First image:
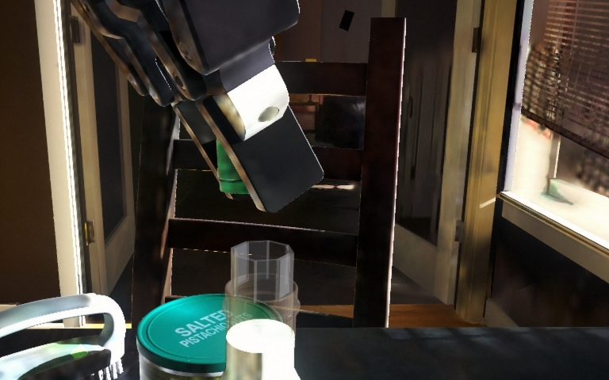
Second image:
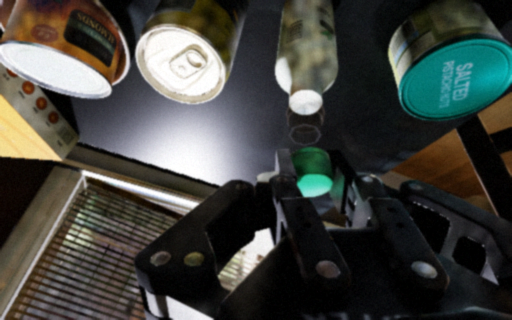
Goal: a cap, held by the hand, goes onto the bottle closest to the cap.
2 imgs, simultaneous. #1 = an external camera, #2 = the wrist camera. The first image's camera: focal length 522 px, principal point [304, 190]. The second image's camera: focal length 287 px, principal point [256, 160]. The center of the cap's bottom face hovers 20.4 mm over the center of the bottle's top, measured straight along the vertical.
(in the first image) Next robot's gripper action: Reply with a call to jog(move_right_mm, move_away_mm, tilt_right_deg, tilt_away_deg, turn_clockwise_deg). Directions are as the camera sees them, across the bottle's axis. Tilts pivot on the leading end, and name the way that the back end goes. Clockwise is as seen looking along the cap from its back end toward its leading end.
jog(1.1, -1.8, 4, -5, 0)
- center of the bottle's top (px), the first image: [262, 250]
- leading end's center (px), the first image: [259, 187]
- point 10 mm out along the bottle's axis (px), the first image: [262, 220]
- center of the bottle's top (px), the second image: [304, 135]
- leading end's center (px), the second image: [307, 160]
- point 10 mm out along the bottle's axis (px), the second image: [304, 147]
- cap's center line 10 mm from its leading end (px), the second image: [309, 174]
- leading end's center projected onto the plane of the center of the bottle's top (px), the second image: [307, 135]
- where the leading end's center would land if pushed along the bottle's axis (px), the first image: [259, 248]
